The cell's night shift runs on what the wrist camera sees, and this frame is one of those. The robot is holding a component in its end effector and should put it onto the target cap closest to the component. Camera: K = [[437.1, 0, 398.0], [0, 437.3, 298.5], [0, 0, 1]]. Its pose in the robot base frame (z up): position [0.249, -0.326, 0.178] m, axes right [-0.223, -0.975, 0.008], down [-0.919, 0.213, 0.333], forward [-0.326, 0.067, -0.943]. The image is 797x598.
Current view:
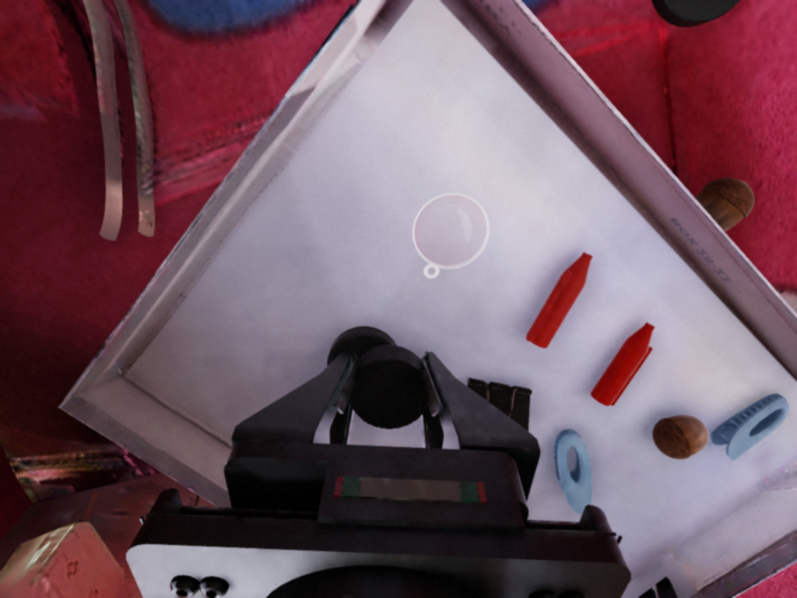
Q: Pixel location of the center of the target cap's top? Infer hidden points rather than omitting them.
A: (363, 366)
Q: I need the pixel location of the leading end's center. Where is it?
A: (389, 378)
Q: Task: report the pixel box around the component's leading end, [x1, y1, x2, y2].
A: [352, 344, 427, 411]
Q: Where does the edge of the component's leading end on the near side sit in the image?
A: (392, 344)
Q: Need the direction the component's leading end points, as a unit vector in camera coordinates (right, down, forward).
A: [0.00, -0.33, 0.94]
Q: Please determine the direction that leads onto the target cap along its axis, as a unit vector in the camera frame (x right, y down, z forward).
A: [-0.01, -0.33, 0.94]
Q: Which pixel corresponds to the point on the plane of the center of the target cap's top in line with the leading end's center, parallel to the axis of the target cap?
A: (389, 371)
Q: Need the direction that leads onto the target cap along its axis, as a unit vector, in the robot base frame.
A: [0.00, 0.00, -1.00]
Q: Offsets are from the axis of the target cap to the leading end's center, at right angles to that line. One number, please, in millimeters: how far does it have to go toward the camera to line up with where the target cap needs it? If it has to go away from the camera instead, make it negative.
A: +1.4 mm
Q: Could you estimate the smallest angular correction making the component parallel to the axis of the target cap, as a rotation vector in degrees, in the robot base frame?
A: [1, 0, 0]
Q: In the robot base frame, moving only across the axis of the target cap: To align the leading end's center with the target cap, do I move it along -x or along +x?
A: +x
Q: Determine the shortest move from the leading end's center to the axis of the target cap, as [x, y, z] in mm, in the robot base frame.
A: [4.9, 10.4, 0.0]
